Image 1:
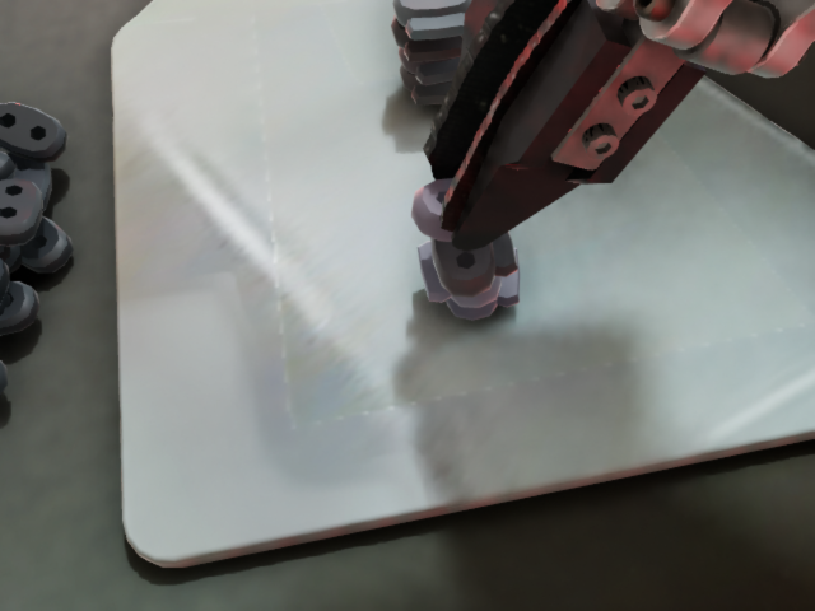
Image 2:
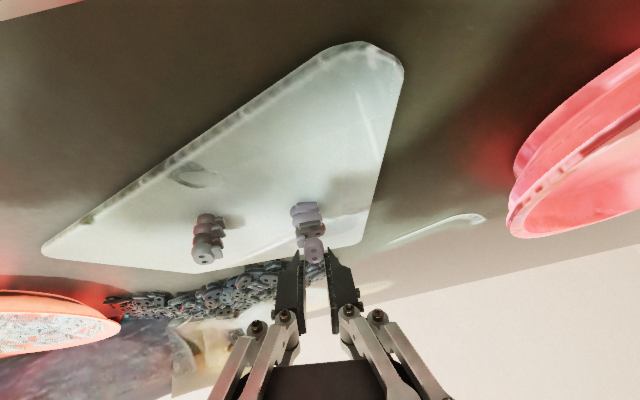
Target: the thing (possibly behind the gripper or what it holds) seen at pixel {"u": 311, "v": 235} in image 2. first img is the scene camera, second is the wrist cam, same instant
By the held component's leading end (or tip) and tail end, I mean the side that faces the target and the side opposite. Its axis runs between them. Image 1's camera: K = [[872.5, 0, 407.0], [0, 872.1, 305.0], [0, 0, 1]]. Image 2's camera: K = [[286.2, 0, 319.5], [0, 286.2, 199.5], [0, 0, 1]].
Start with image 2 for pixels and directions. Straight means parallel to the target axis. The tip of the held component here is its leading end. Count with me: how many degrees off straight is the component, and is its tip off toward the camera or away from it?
16 degrees, away from the camera.
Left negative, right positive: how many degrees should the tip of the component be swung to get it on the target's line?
-5°
